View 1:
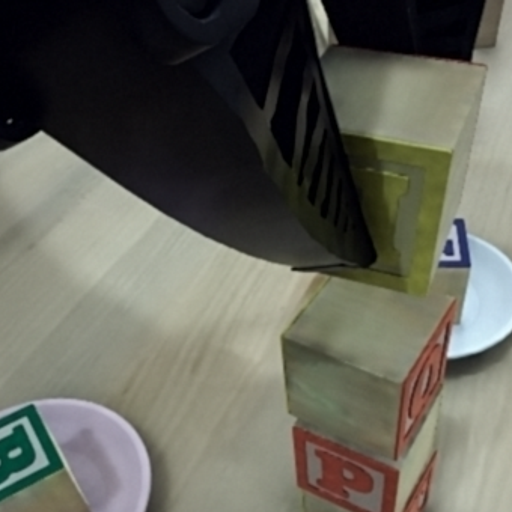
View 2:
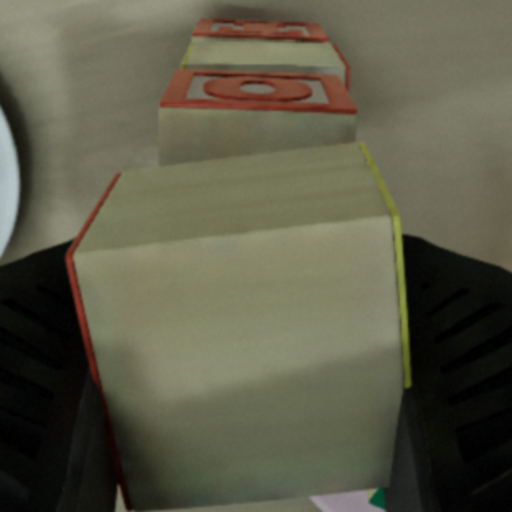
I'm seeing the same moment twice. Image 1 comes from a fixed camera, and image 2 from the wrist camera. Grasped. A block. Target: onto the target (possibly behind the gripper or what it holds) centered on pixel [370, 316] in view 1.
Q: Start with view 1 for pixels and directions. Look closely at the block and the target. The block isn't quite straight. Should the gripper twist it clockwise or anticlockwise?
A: clockwise

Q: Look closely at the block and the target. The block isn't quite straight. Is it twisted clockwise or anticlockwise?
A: anticlockwise

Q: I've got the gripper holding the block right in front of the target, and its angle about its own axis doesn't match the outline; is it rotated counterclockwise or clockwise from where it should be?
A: It's rotated 10° counterclockwise from where it should be.

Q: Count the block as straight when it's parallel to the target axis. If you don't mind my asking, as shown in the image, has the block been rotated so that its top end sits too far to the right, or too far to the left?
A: Its top end sits 2° too far to the right.

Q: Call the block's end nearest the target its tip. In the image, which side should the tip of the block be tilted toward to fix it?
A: Right

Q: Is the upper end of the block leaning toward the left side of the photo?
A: No

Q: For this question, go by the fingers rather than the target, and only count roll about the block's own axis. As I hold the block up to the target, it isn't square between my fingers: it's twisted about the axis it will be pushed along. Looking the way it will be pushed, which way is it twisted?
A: Counterclockwise

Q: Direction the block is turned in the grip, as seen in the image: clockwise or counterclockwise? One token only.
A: counterclockwise
